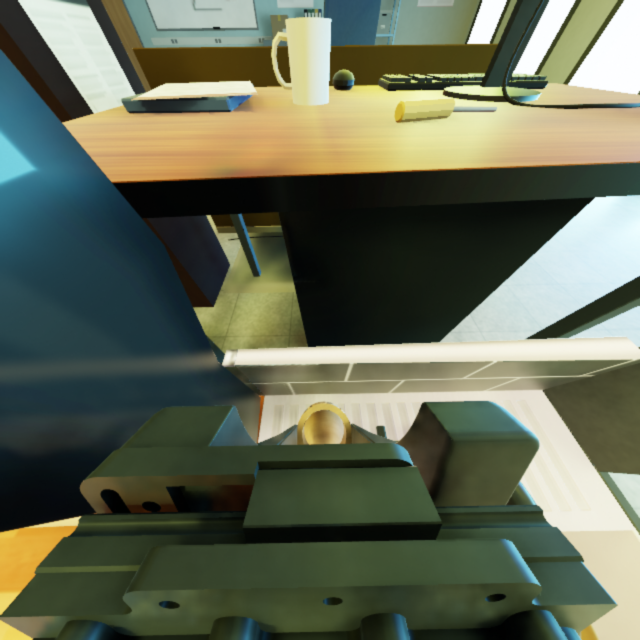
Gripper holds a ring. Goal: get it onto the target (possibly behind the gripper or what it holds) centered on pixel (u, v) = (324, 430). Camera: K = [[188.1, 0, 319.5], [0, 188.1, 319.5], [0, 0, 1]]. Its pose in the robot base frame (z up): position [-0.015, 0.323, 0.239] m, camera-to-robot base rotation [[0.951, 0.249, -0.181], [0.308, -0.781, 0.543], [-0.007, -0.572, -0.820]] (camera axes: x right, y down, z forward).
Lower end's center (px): (324,429)
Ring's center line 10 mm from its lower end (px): (324,432)
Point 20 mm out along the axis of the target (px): (324,428)
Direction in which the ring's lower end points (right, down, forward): [0.01, 0.32, 0.95]
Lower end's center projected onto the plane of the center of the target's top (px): (323,430)
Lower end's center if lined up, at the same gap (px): (324,428)
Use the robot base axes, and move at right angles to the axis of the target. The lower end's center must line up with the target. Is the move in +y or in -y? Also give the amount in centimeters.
0.0 cm
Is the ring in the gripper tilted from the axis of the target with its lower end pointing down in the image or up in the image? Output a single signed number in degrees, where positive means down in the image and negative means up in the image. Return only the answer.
-16
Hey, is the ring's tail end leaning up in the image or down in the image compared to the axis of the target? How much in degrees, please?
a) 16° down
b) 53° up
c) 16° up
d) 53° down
a
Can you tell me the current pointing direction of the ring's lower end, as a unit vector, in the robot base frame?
[-0.09, 0.27, -0.96]
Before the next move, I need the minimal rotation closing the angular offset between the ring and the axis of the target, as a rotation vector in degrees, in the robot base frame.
[-16, -5, 0]
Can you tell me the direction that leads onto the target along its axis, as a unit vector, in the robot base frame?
[0.00, 0.00, -1.00]
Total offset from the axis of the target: 0.0 cm
